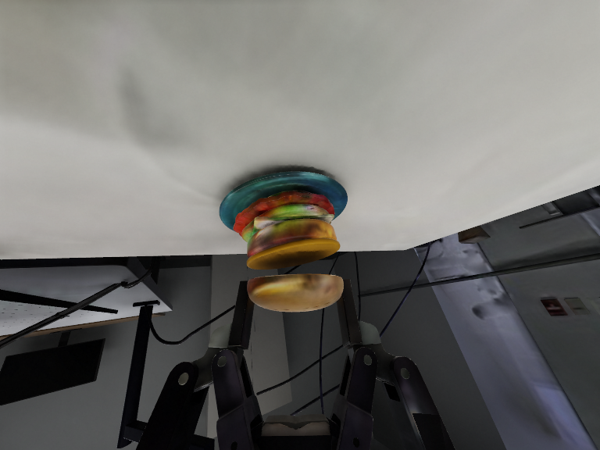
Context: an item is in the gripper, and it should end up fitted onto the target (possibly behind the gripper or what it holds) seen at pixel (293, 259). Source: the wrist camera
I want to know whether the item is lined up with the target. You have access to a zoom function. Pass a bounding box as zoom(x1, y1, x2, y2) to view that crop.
zoom(220, 210, 410, 400)
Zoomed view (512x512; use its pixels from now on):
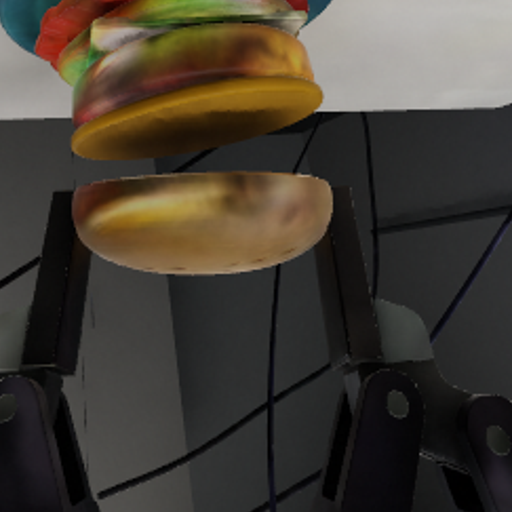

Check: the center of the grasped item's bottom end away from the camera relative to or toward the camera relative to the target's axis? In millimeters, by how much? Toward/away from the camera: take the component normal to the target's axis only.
Can't tell exactly from this view: probably between 2.0 mm away and 13.0 mm away. I'd look again from closer, or from another side.

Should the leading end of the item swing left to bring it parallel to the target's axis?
Yes

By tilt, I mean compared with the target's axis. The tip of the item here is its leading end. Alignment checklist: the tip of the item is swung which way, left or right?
right

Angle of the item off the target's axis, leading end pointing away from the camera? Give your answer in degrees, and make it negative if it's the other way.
-2

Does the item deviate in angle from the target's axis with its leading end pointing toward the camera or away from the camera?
Toward

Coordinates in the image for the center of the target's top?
[196, 132]

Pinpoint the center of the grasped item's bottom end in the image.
[203, 185]

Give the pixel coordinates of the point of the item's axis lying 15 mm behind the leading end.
[204, 244]

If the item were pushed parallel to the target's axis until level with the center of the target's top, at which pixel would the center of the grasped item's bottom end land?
[196, 135]

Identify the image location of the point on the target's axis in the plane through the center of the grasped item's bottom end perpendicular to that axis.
[204, 183]

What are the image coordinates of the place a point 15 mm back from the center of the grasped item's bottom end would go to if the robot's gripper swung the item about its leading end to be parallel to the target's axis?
[212, 244]
